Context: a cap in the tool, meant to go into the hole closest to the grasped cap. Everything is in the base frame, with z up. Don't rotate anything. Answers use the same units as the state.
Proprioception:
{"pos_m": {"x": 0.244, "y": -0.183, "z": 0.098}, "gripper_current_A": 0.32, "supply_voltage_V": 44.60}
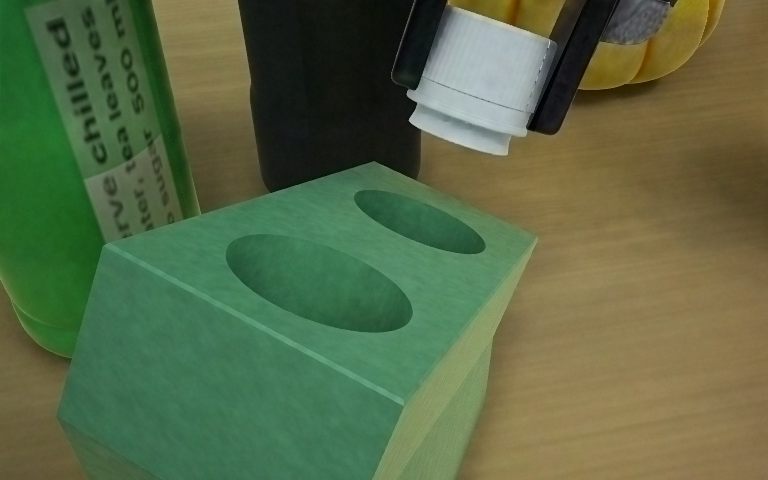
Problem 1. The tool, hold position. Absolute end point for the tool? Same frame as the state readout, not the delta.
{"x": 0.244, "y": -0.183, "z": 0.098}
